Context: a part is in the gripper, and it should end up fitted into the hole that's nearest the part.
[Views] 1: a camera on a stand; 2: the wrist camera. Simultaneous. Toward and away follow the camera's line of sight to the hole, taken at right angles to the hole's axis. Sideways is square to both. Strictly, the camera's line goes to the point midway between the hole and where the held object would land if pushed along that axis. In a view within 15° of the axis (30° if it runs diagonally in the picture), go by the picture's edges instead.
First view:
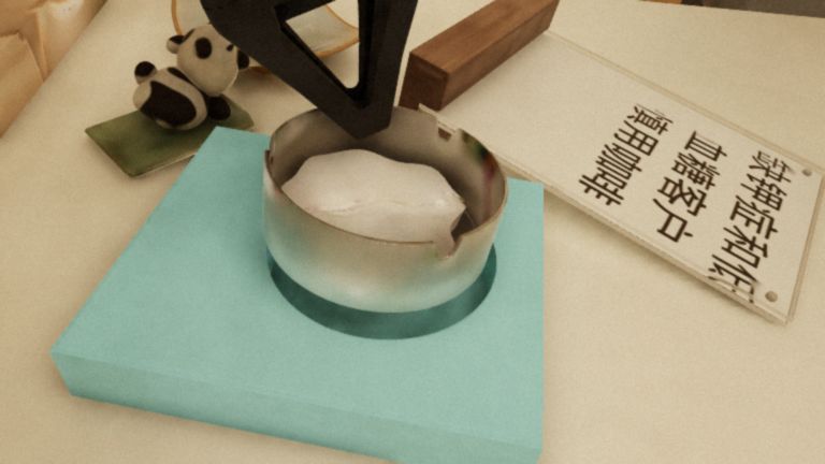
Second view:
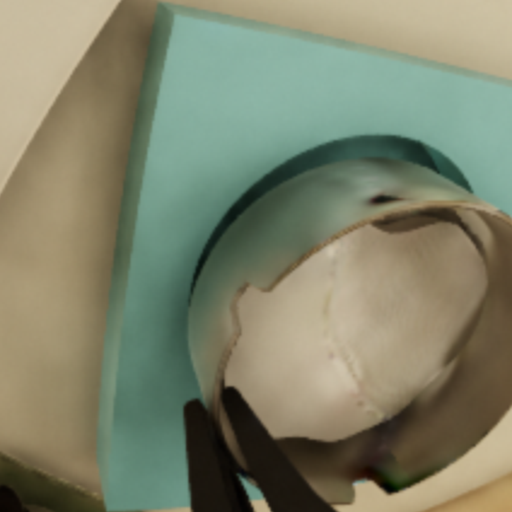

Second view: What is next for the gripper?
Swing the part's rear end 5° away from the camera, pivoting on its leading end. Move the part 0.4 cm right. Then push it straight in.
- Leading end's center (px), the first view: [377, 231]
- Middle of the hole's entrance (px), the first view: [383, 247]
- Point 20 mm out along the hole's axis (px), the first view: [387, 205]
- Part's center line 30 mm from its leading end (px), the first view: [389, 163]
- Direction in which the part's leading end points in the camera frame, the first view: [-0.18, 0.76, 0.63]
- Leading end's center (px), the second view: [347, 308]
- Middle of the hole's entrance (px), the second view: [349, 287]
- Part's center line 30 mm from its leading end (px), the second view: [402, 377]
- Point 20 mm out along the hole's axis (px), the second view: [387, 332]
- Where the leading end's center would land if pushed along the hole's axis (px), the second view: [339, 298]
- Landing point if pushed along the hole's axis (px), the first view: [376, 241]
